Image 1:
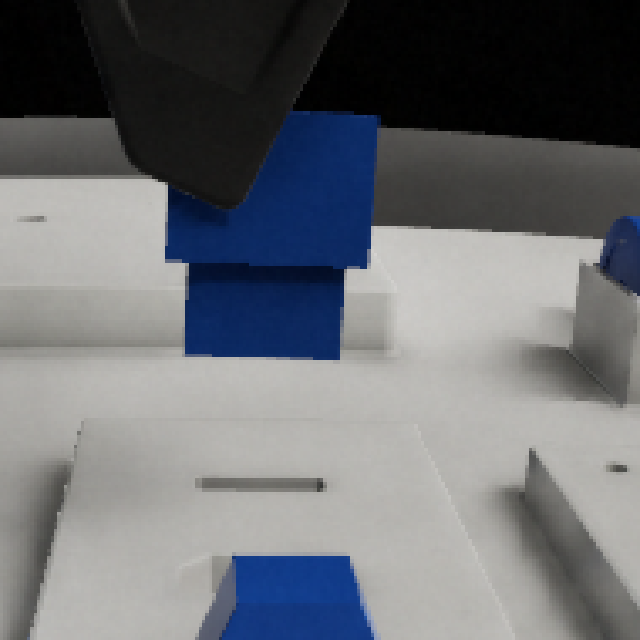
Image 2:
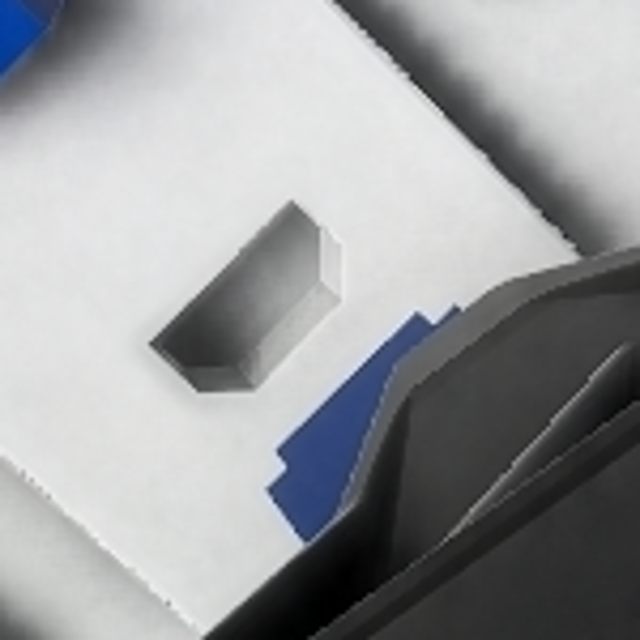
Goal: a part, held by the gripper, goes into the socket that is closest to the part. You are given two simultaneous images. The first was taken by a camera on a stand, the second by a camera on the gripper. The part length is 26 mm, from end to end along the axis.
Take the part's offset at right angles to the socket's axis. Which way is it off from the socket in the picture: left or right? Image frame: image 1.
Left
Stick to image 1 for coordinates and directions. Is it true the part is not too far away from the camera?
No
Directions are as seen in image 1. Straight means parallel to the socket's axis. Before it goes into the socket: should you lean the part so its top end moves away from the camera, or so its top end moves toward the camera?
toward
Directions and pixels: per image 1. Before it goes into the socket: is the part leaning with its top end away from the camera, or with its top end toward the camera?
away
